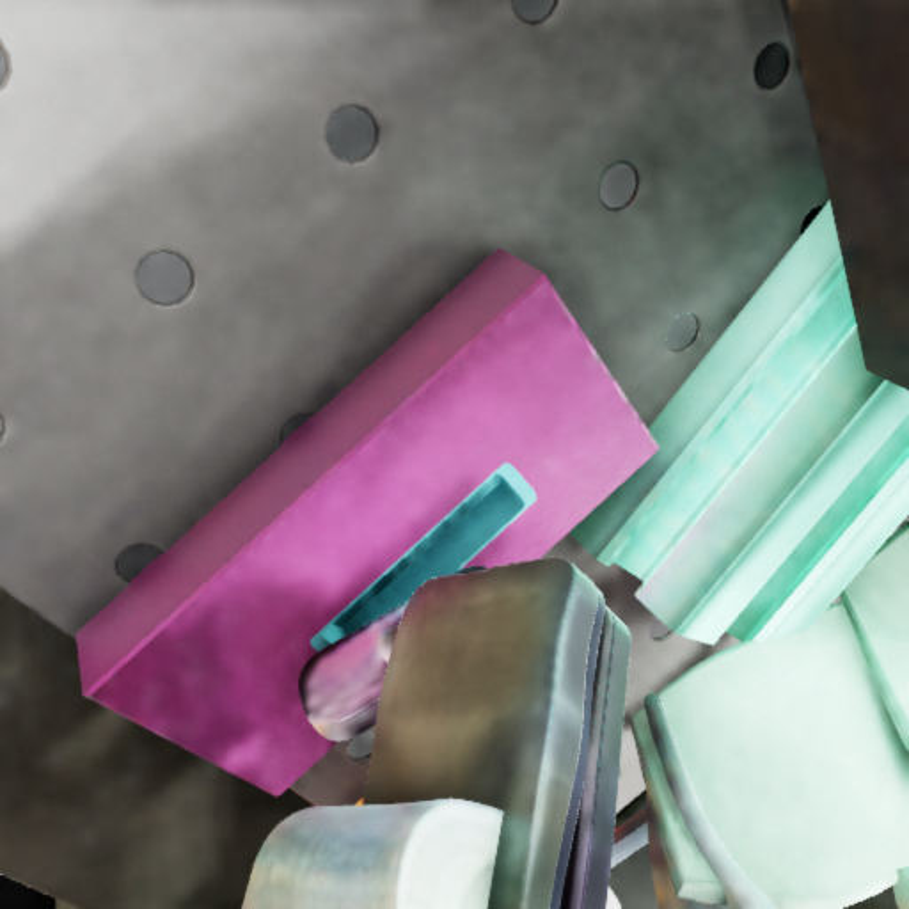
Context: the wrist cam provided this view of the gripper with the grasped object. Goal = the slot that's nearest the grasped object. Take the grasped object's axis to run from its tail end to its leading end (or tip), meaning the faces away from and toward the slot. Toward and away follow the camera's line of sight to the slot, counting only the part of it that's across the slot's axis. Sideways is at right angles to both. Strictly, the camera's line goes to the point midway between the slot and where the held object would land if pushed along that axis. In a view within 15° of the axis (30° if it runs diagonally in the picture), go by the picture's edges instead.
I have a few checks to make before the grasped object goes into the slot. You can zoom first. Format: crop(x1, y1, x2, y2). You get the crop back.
crop(160, 320, 660, 820)
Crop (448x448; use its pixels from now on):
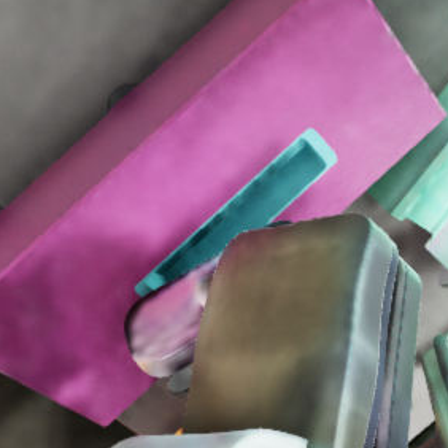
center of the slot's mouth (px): (238, 222)
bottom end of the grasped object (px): (210, 268)
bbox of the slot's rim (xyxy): [143, 136, 329, 305]
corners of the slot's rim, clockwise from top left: (143, 282), (303, 136), (329, 165), (175, 305)
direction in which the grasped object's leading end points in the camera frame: [-0.34, -0.49, 0.80]
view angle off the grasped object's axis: 44°
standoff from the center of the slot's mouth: 4.3 mm
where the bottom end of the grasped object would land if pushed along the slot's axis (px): (199, 249)
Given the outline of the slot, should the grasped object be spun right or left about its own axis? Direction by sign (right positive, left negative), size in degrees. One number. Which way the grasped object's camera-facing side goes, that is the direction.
-12
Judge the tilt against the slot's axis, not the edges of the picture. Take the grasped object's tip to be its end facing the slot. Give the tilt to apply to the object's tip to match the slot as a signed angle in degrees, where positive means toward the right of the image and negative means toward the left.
-5°
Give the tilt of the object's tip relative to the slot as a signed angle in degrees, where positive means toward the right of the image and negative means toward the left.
+5°
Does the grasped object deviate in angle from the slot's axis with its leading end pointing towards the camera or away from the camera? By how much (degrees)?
0°
